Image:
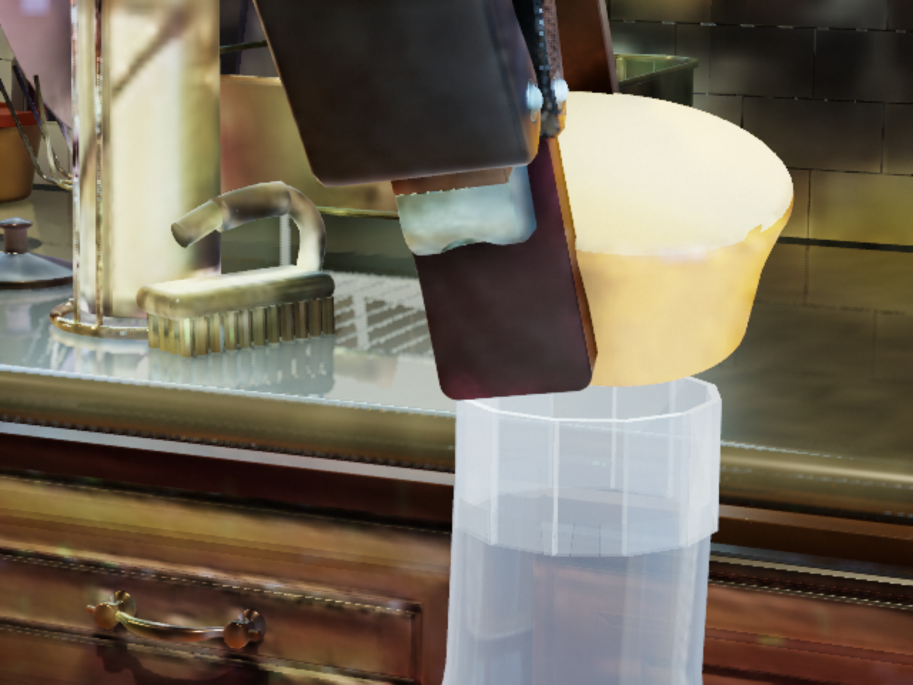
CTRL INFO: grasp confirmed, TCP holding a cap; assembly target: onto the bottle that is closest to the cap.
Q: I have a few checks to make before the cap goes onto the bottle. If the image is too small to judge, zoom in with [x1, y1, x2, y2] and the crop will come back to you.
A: [320, 100, 870, 650]
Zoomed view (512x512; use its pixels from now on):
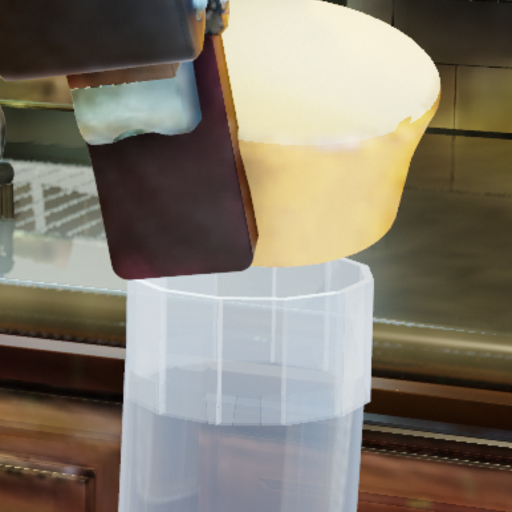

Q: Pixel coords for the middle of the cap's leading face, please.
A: (255, 194)

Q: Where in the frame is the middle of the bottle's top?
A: (247, 271)

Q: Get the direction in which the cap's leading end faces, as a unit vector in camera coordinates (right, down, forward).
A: [-0.06, 0.86, 0.50]

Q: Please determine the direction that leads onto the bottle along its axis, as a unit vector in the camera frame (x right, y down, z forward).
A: [-0.01, 0.98, 0.20]

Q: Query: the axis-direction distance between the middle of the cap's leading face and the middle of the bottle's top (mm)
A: 14

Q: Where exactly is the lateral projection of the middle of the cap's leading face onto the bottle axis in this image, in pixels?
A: (248, 185)

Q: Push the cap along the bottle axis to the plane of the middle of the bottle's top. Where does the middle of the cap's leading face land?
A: (254, 281)

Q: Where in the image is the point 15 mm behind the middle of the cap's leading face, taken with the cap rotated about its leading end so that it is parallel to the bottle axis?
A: (257, 101)

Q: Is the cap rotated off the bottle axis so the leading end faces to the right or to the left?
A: Left

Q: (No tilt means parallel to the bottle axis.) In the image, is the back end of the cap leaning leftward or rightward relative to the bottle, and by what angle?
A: Rightward, 4°

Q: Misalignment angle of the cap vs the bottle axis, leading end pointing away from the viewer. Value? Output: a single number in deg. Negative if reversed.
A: 18

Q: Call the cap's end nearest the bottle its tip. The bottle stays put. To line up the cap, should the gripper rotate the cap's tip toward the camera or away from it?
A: Rotate the tip 18° toward the camera.

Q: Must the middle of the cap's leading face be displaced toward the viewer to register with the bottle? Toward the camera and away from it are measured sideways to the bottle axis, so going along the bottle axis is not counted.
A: No

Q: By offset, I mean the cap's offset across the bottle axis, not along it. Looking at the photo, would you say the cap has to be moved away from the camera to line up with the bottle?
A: Yes
